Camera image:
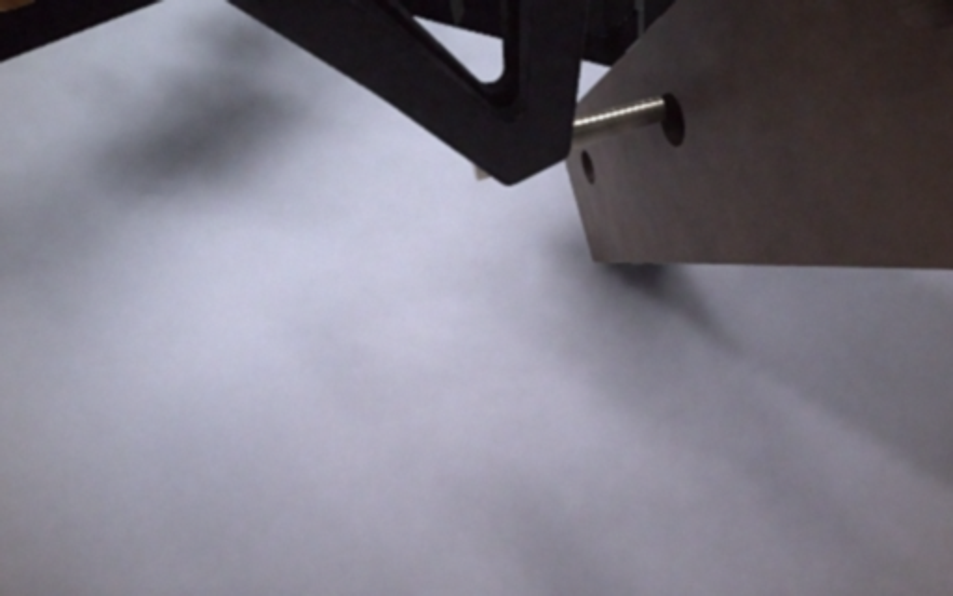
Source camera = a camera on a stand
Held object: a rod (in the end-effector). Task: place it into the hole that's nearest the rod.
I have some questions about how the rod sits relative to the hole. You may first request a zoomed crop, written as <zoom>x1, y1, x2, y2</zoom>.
<zoom>490, 20, 680, 210</zoom>
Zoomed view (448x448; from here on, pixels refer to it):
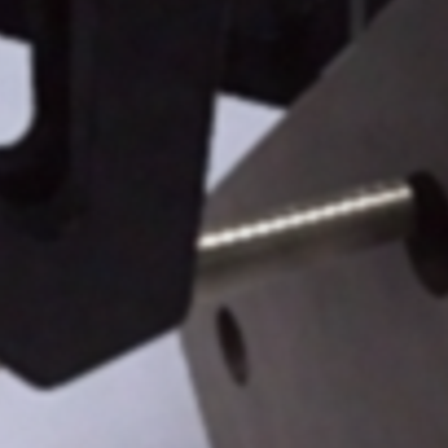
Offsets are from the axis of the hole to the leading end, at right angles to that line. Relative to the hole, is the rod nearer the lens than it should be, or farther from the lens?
Nearer
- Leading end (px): [404, 206]
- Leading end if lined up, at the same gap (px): [405, 242]
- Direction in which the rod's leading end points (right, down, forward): [0.96, -0.28, 0.04]
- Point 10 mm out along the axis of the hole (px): [322, 266]
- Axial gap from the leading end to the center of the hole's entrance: 2.3 mm
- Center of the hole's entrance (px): [429, 235]
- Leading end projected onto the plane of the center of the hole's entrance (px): [430, 198]
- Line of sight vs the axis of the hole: 66 degrees
